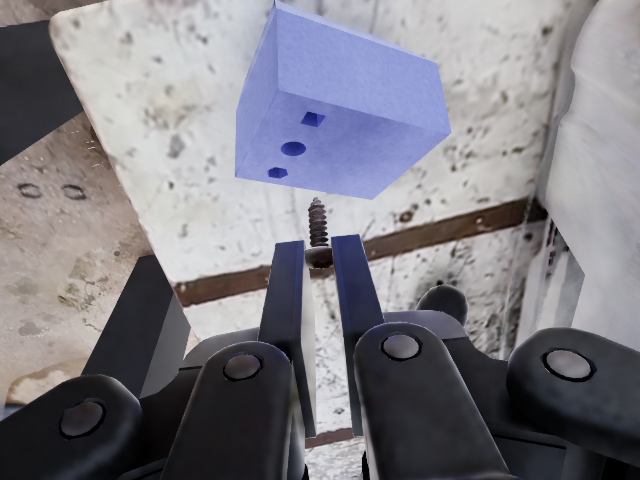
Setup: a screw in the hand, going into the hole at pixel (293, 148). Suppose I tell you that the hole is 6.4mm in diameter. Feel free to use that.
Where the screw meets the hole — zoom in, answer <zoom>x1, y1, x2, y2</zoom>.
<zoom>220, 110, 440, 330</zoom>
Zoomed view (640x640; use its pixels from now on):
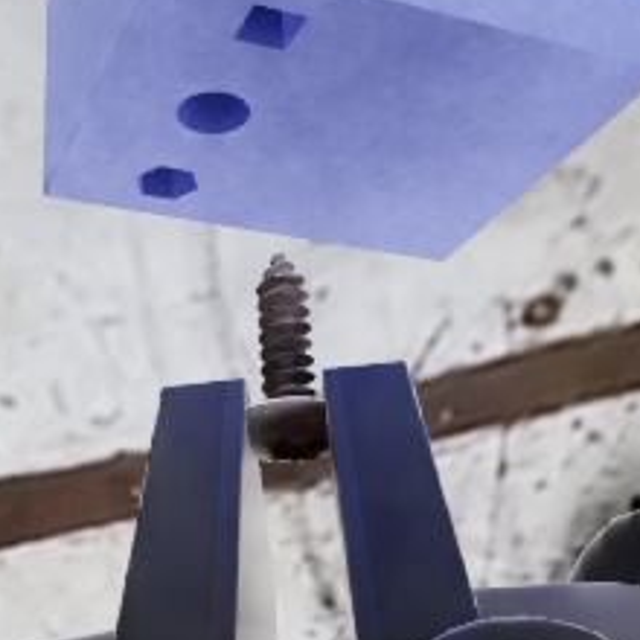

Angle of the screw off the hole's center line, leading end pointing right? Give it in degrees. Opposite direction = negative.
-0.3

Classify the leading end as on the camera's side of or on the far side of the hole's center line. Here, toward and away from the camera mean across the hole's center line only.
camera's side

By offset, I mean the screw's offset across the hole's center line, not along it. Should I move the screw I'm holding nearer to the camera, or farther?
I should move it farther.

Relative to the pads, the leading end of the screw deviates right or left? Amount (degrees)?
right, 1.1°

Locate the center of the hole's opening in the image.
x=213, y=113

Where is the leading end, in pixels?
x=278, y=256

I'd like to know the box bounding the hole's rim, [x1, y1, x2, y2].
[176, 91, 250, 133]

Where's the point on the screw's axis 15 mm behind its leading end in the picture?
x=289, y=429

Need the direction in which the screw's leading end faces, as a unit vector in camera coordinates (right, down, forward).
[-0.06, -0.92, 0.38]

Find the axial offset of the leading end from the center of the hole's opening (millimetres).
15.3 mm

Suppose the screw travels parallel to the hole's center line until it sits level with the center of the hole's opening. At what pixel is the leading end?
x=269, y=98

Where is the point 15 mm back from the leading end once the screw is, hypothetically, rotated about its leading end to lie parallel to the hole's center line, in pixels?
x=288, y=430

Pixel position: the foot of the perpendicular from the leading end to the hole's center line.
x=219, y=269
